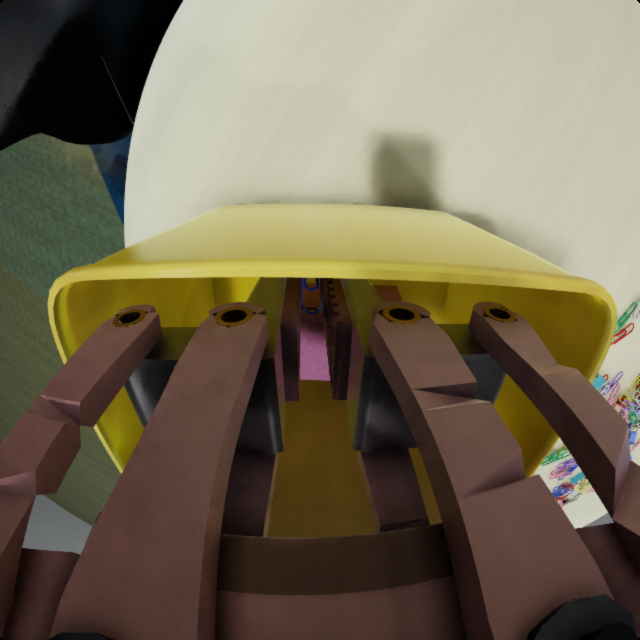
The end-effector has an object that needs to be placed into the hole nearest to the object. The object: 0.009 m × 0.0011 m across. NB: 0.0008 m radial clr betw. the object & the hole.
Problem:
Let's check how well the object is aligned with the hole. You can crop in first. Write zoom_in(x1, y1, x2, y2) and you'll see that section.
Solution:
zoom_in(260, 240, 360, 340)
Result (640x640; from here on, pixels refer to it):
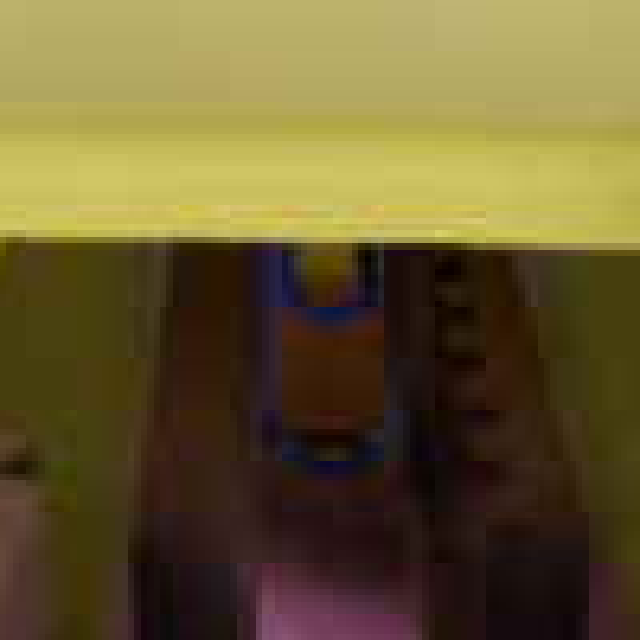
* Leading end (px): x=327, y=474
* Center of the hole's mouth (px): x=333, y=439
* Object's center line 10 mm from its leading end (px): x=327, y=318
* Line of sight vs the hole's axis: 64°
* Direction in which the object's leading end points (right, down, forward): [-0.01, 0.88, 0.47]
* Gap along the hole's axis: 0.001 m
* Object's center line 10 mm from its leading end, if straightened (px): x=325, y=318
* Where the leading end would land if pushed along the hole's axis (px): x=327, y=493

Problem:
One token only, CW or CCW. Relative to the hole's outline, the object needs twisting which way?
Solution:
CCW

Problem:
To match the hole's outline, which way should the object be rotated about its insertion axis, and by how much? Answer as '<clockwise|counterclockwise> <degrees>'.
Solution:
counterclockwise 16

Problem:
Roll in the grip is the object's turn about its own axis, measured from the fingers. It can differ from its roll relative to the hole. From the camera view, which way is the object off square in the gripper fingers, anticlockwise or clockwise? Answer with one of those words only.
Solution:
clockwise

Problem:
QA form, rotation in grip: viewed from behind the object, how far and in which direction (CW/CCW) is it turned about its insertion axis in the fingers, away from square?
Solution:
22° CW

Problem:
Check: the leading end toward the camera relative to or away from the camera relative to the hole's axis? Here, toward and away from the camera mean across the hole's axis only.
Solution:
Toward
